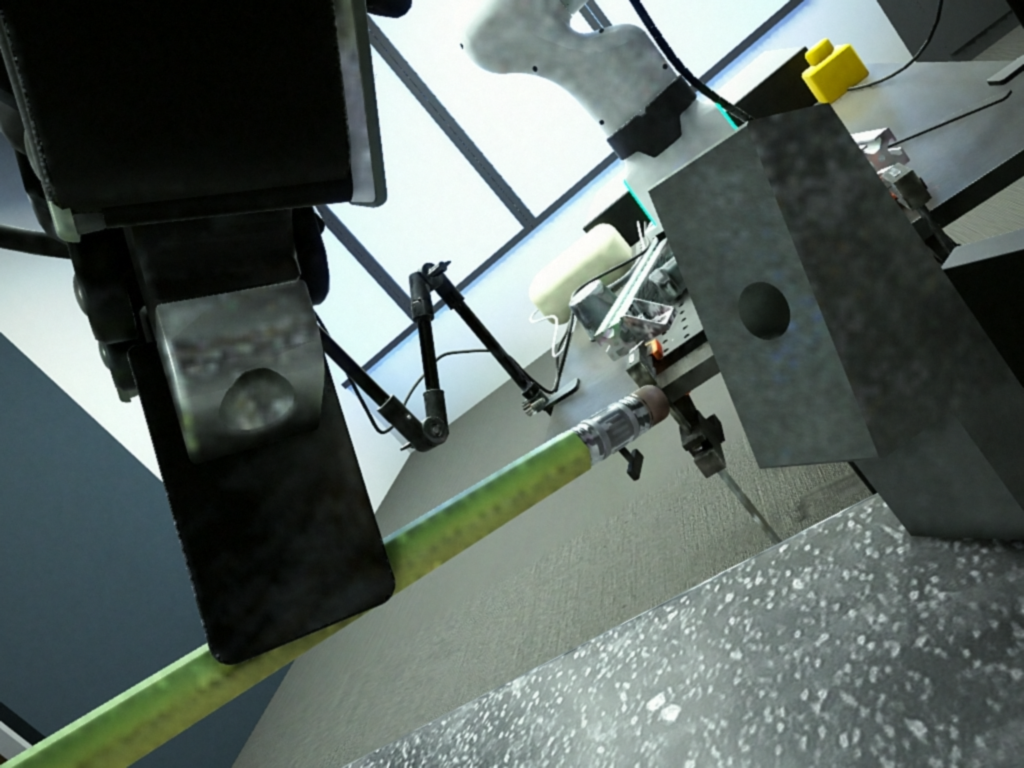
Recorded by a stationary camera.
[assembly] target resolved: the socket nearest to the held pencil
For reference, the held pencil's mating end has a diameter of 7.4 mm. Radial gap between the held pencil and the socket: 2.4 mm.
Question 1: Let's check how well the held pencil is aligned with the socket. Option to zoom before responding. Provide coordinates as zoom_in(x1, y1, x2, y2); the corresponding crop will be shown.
zoom_in(430, 170, 890, 630)
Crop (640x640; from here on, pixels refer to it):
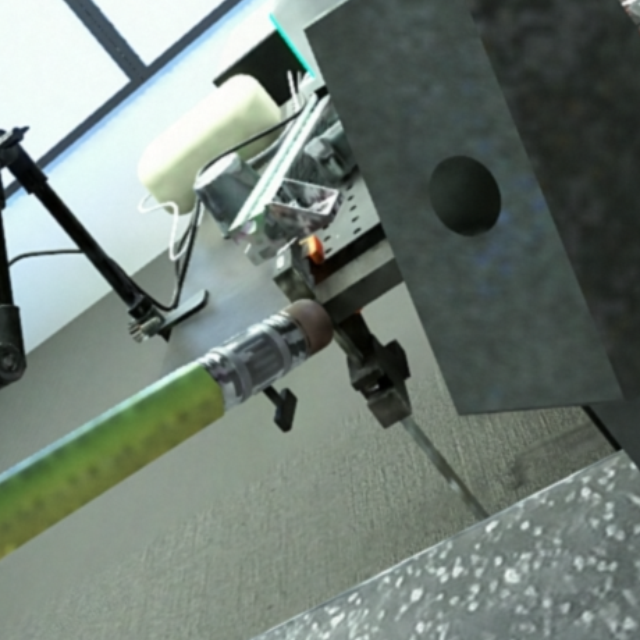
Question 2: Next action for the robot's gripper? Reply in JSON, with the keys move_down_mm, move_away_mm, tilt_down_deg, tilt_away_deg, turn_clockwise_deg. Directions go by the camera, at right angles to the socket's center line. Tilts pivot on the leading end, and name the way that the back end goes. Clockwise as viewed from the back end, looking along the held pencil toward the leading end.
{"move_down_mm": -6.8, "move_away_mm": -0.5, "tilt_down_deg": -4, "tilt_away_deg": -1, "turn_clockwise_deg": 0}
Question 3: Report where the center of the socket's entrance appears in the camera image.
(463, 196)
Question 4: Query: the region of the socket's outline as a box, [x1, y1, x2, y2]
[429, 155, 500, 236]
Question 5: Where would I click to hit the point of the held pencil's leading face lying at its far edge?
(299, 328)
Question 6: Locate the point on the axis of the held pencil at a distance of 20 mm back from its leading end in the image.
(199, 392)
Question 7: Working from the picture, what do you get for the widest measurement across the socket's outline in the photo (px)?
84
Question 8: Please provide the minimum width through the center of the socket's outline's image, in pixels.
68
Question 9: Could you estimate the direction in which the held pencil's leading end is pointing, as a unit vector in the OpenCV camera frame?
[0.78, -0.40, 0.48]
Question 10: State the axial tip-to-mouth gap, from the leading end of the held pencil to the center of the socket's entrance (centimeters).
3.45
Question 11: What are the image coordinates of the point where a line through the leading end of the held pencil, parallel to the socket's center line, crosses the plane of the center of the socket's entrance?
(482, 239)
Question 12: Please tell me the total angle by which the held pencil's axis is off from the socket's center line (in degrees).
4
